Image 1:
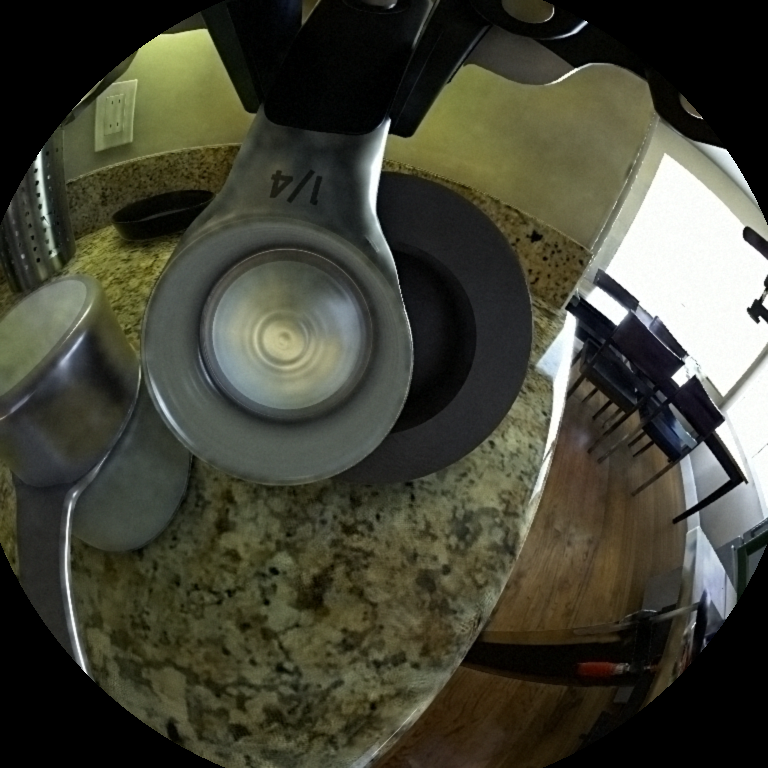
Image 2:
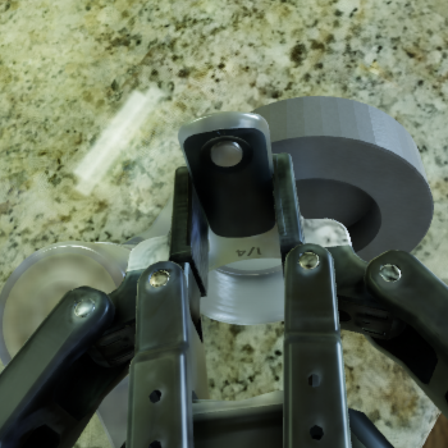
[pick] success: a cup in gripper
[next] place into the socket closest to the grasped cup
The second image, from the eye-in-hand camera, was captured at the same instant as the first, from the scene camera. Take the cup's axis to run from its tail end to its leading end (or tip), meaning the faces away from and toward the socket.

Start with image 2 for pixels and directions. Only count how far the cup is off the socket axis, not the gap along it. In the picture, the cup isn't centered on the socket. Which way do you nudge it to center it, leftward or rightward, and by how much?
Rightward, 26.8 mm
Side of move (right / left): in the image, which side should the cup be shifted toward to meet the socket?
Right
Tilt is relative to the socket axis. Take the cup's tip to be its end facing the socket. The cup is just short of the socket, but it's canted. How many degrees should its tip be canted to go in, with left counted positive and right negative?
-6°
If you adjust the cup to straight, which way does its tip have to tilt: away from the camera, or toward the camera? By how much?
Away from the camera, 2 degrees
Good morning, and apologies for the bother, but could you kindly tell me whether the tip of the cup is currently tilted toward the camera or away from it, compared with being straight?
Toward
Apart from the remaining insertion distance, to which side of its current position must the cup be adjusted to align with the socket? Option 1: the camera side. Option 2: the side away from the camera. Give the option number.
1
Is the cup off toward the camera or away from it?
away
